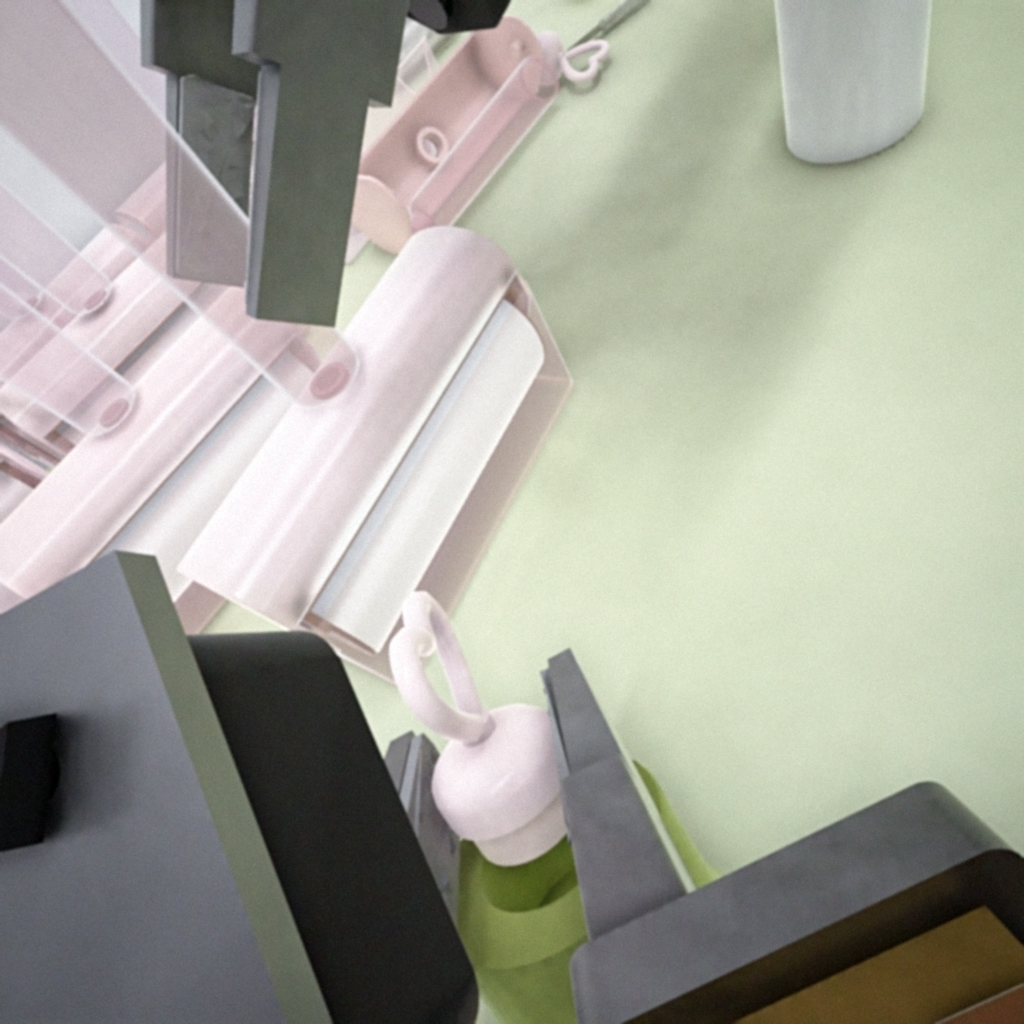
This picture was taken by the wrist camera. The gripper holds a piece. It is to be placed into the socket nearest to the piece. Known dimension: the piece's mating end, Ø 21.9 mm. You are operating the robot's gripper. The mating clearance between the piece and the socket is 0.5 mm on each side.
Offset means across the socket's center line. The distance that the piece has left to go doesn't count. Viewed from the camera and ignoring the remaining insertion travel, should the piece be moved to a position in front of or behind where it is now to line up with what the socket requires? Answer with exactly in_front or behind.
in_front
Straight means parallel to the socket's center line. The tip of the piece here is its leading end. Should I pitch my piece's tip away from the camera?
No.
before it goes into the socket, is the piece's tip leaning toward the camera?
no
